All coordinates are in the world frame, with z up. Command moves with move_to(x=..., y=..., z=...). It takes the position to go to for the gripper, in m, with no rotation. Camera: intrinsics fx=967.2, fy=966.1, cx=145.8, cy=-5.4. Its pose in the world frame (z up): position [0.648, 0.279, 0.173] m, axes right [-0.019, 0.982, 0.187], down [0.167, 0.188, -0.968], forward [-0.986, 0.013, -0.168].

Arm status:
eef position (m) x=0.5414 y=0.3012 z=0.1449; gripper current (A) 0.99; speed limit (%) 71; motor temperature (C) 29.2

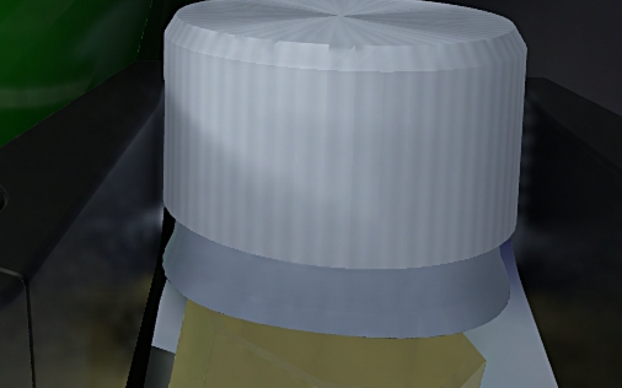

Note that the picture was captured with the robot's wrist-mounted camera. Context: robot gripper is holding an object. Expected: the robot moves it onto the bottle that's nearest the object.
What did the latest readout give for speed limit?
71%
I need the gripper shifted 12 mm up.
move_to(x=0.5414, y=0.3012, z=0.1569)
